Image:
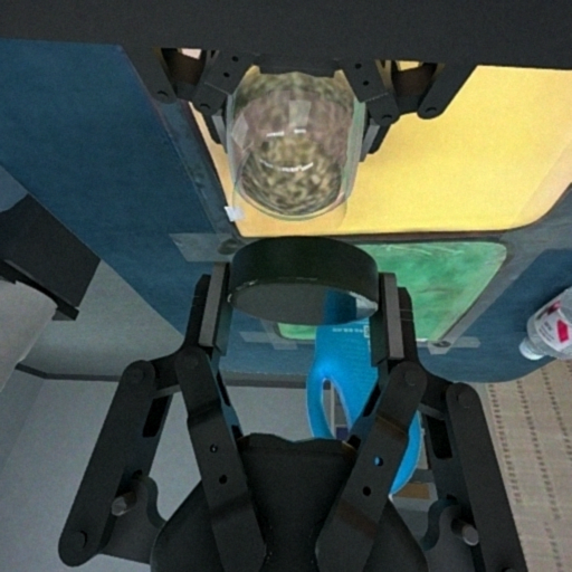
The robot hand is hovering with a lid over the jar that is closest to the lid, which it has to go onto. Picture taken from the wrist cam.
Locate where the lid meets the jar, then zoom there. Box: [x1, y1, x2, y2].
[210, 140, 420, 350]
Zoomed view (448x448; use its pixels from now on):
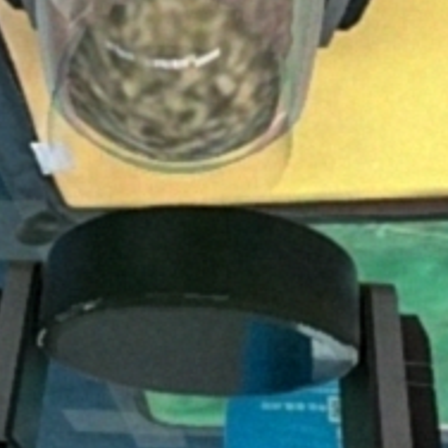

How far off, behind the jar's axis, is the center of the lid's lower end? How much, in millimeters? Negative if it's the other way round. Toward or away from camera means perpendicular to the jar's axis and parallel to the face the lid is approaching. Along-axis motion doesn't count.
-0.7

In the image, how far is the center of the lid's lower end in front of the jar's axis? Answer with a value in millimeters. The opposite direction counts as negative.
0.7
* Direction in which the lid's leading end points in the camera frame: [0.07, -0.93, 0.35]
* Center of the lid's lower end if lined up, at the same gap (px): [156, 277]
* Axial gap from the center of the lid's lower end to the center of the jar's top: 48.9 mm

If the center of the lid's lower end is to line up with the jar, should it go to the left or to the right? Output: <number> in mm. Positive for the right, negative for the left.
-9.3
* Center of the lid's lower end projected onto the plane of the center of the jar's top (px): [208, 118]
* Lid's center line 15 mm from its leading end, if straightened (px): [196, 340]
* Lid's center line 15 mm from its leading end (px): [195, 345]

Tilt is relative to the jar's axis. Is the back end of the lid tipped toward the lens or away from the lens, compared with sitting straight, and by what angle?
Away from the lens, 11°

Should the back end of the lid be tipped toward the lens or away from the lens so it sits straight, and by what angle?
Toward the lens, 11°
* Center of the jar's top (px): [171, 117]
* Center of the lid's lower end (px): [199, 279]
